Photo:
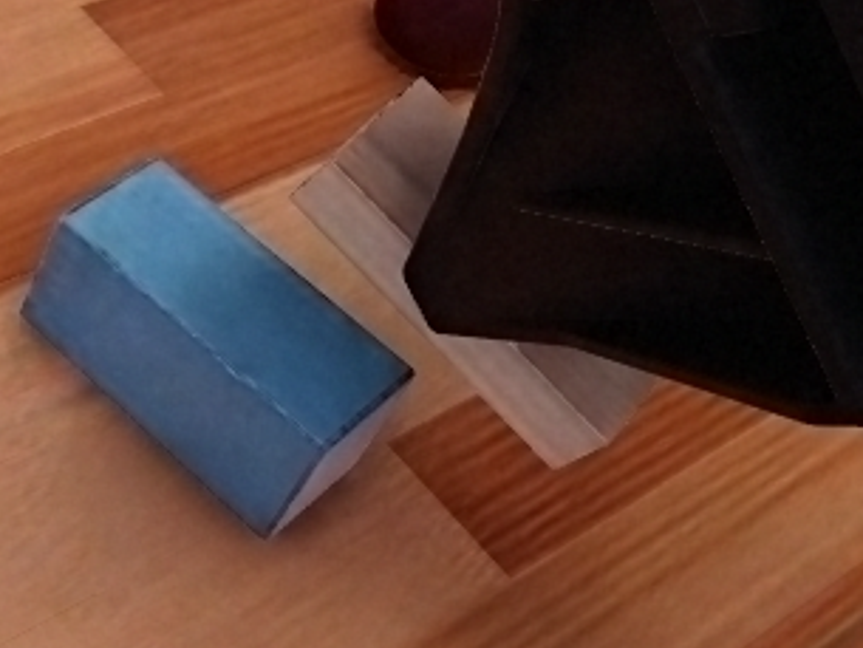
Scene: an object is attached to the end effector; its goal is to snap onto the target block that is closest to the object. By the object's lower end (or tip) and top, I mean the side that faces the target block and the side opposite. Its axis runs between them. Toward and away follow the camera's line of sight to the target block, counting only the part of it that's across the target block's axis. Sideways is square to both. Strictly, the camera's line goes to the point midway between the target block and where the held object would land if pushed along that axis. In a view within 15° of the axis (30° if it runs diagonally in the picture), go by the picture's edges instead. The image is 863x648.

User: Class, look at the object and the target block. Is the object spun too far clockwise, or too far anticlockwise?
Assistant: anticlockwise
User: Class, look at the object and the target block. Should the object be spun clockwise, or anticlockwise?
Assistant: clockwise
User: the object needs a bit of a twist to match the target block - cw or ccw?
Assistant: cw
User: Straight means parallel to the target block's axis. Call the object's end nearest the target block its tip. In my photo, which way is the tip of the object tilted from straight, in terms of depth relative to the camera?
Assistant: Away from the camera
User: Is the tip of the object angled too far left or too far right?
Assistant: Too far left
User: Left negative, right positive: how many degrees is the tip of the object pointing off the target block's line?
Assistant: -14°
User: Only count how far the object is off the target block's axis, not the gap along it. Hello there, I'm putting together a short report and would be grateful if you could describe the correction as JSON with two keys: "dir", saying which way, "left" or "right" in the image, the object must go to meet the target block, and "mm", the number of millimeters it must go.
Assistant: {"dir": "left", "mm": 30.8}
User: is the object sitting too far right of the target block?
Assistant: yes
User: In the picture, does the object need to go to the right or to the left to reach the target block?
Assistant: It needs to go to the left.
